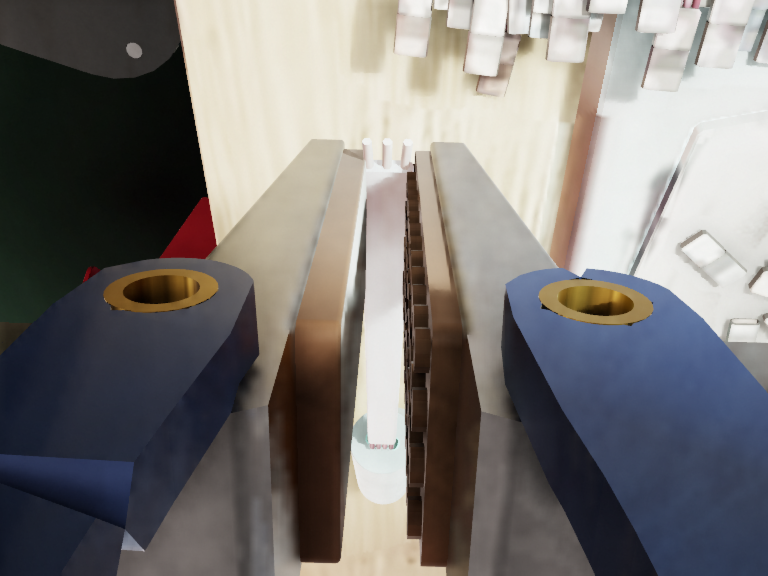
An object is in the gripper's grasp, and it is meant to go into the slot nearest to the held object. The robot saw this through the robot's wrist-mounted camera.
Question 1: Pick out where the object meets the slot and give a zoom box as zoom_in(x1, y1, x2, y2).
zoom_in(330, 370, 430, 470)
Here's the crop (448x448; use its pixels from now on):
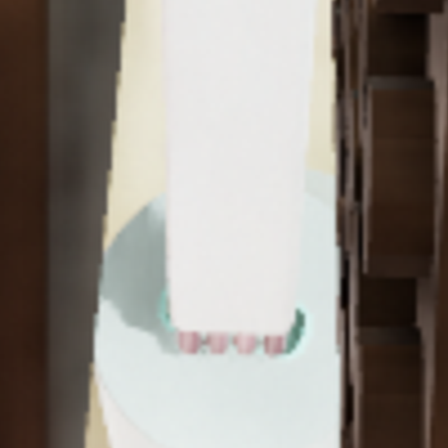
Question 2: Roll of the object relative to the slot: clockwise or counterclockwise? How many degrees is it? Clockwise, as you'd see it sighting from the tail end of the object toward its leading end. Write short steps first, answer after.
Across its leading end, its midline runs from (177, 343) to (286, 346)
Matched to the slot, that would run from (179, 331) to (285, 358)
So it's rolled about 13° counterclockwise
Final answer: Counterclockwise, 13°
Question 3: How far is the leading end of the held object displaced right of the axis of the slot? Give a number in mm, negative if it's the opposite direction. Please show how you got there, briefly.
Leading end at (232, 345), slot at (235, 316)
Gap along the axis ≈ 2.7 mm
Pushed straight in, it lands at (232, 355)
Its miss has a component of 2.9 px left
Scale that way ≈ 18.38 px/mm
Offset = 2.9 / 18.38 = 0.2 mm
Final answer: -0.2
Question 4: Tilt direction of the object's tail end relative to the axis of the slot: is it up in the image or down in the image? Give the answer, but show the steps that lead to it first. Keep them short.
Leading end at (232, 345)
30 mm back along its center line: (235, 135)
If it were straight, that would be at (227, 209)
The difference has a component of 74.9 px up in the image
At about 21.31 px/mm, that's 74.9 / 21.31 = 3.5 mm
Its tail end leans asin(3.5 / 30) = 7° that way, so its leading end points down in the image
Final answer: Up
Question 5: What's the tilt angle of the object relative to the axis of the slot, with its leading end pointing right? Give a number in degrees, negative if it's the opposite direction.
-1
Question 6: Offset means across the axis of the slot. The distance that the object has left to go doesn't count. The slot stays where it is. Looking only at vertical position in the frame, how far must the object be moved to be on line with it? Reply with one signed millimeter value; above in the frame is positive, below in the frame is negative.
+2.1 mm
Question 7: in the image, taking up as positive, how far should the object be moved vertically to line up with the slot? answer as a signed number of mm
+2.1 mm
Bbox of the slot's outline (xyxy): [166, 278, 304, 354]
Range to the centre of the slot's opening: 19.6 cm
